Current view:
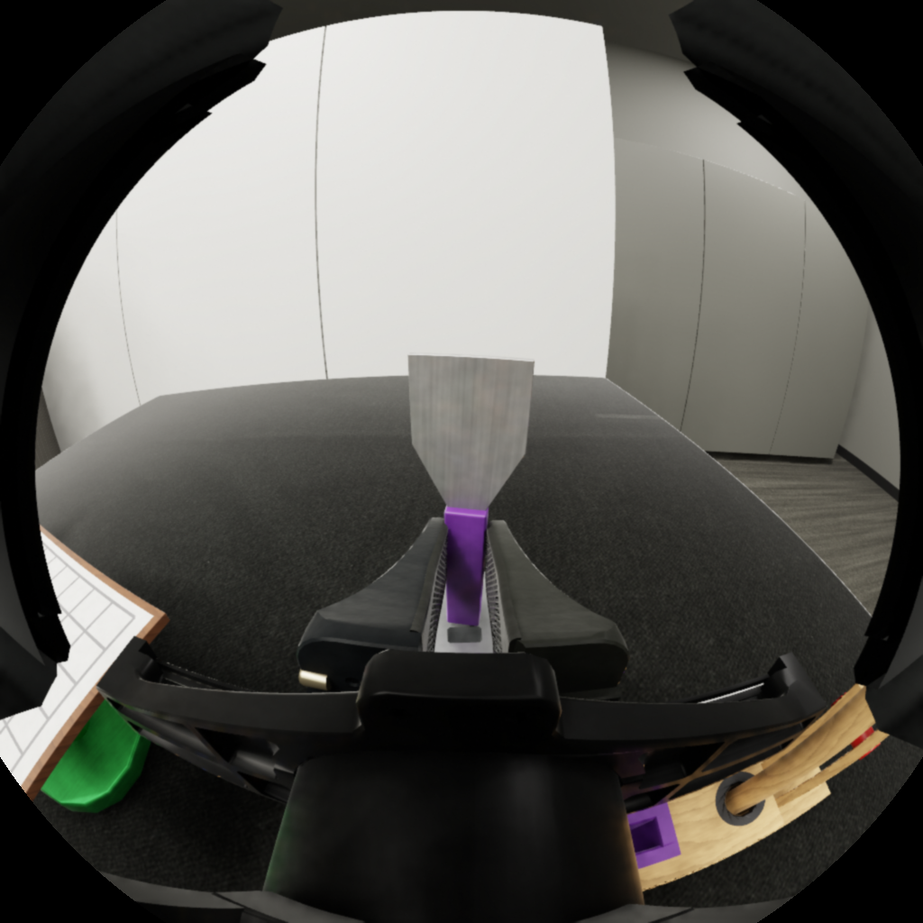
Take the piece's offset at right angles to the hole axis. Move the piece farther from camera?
No
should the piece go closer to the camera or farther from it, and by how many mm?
closer to the camera, 8 mm
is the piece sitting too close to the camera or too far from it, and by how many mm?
too far from the camera, 8 mm
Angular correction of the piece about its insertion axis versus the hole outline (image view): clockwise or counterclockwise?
counterclockwise
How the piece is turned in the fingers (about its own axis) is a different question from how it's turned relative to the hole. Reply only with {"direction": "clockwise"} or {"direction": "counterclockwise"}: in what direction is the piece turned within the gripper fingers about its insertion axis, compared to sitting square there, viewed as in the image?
{"direction": "clockwise"}
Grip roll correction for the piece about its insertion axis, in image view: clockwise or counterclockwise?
counterclockwise
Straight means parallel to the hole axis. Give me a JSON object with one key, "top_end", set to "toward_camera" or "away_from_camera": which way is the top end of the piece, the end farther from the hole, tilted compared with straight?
{"top_end": "toward_camera"}
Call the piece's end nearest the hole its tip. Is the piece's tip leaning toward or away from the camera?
It's leaning away from the camera.
